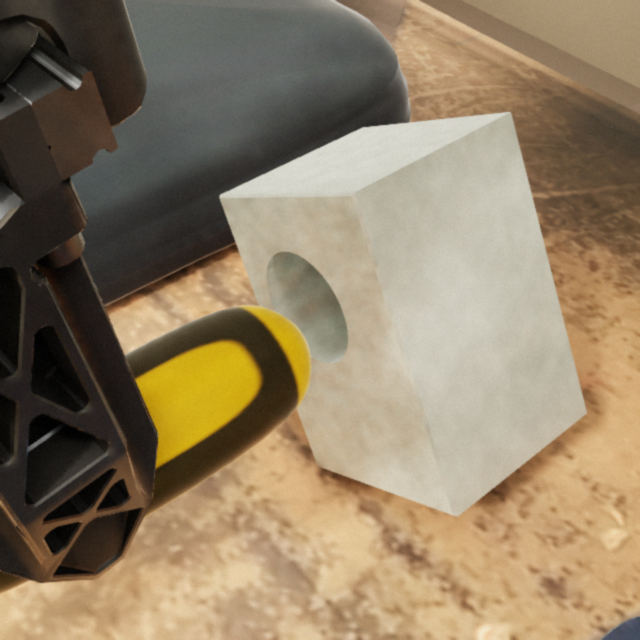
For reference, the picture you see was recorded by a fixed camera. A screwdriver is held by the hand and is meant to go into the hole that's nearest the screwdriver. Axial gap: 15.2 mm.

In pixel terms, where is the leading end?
[297, 339]

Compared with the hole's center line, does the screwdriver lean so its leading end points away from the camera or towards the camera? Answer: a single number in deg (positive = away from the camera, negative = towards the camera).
-1

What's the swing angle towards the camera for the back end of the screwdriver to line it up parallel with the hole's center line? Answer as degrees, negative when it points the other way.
+1

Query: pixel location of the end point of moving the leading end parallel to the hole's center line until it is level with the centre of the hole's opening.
[355, 304]

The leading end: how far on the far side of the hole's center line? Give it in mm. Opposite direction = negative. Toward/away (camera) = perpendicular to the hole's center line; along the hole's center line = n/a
-18.1

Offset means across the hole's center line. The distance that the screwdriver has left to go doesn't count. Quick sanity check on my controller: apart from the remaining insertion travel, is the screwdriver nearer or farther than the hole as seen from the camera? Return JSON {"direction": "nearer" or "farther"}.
{"direction": "nearer"}

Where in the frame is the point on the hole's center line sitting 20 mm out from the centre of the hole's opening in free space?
[231, 351]

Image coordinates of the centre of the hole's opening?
[305, 308]

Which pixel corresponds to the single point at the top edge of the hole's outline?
[274, 254]

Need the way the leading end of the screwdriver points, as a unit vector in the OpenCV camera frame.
[0.76, -0.44, 0.48]

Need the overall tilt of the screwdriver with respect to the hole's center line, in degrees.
1°
